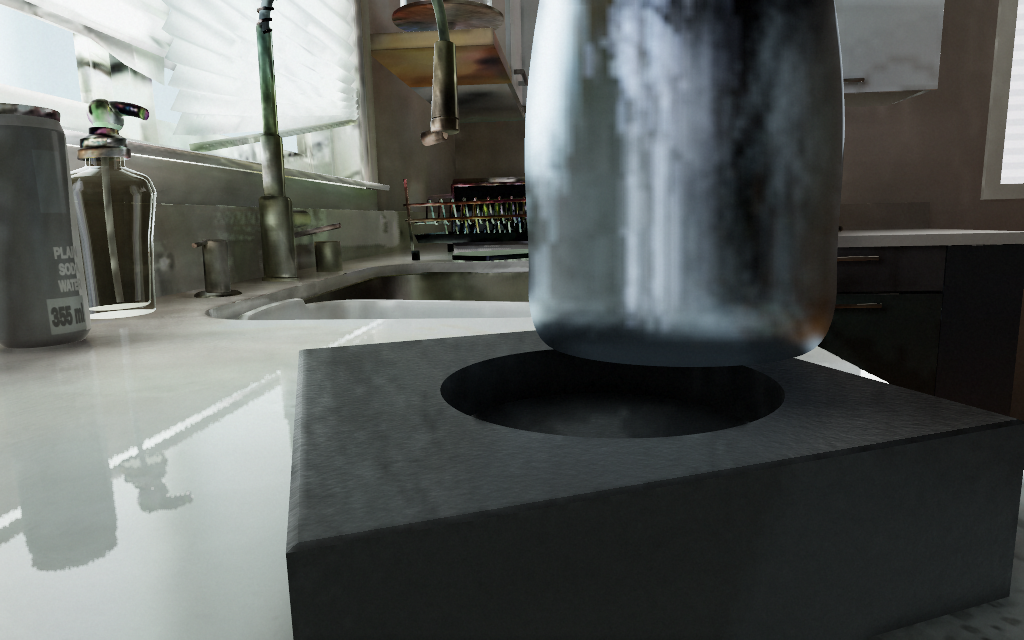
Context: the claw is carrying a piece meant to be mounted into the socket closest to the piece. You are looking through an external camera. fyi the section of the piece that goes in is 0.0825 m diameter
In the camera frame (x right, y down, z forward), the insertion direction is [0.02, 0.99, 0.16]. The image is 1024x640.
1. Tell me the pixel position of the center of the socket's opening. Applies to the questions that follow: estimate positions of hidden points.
(605, 381)
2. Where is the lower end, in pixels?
(672, 341)
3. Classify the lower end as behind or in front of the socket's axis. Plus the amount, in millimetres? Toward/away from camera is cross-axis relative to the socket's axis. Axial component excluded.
behind, 27 mm
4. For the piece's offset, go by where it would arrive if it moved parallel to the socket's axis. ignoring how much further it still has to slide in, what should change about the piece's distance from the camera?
make it closer
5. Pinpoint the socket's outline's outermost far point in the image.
(613, 347)
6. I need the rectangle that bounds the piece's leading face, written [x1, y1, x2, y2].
[542, 323, 816, 369]
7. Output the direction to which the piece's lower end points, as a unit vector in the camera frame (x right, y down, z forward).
[0.03, 0.99, 0.13]
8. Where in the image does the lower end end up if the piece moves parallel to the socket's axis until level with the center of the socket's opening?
(672, 359)
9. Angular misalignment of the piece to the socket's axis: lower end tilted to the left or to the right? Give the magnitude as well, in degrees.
0°
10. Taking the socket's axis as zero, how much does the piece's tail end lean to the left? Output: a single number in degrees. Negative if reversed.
0
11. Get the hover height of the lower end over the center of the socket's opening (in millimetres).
5 mm
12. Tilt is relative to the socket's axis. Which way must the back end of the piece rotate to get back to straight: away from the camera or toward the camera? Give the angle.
Toward the camera, 2°
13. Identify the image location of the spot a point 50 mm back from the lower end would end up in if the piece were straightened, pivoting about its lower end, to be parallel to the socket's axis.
(675, 163)
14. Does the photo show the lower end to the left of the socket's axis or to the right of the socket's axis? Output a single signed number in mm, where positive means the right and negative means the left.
18
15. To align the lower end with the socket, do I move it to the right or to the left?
left
